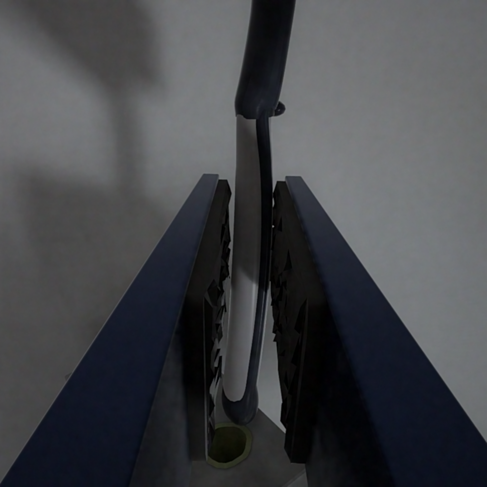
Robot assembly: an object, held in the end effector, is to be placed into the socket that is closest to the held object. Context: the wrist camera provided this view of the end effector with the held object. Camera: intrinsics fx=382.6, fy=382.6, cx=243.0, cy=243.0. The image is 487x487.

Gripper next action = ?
Tilt the object's back end 11 degrees left and 7 degrees farther from the camera, pivoting on its leading end. Move the object 5.5 mm left and 1.5 mm closer to the camera. Then slide it straight in.

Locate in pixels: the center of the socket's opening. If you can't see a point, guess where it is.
(225, 443)

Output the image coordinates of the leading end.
(239, 414)

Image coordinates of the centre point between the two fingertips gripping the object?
(250, 231)

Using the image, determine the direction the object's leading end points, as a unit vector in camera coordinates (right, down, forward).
[-0.05, 0.91, 0.41]

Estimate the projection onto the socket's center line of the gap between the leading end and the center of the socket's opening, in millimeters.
7.2 mm

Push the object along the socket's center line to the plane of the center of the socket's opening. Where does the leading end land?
(243, 433)
